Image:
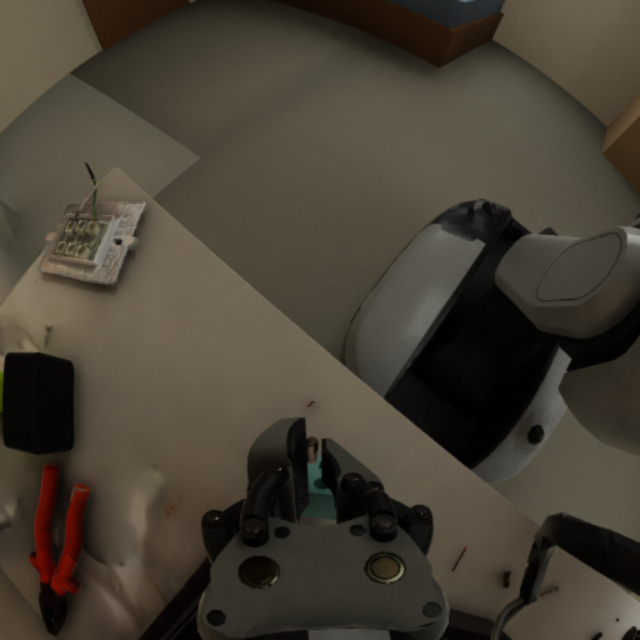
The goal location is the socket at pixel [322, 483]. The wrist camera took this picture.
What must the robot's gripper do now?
Swing the gripped part's tail end 3° right, pivoting on its leading end. Move the gripped part 7.0 mm right. Then slide it straight in.
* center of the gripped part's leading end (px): [312, 461]
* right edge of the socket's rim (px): [331, 484]
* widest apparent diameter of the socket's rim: 18 px
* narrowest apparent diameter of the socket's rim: 12 px
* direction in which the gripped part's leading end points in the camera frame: [0.01, 0.97, 0.25]
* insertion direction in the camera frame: [-0.05, 0.97, 0.25]
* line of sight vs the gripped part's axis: 51°
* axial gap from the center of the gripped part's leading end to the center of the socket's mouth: 17.6 mm
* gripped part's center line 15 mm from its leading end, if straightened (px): [313, 441]
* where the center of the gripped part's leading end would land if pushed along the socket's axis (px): [311, 483]
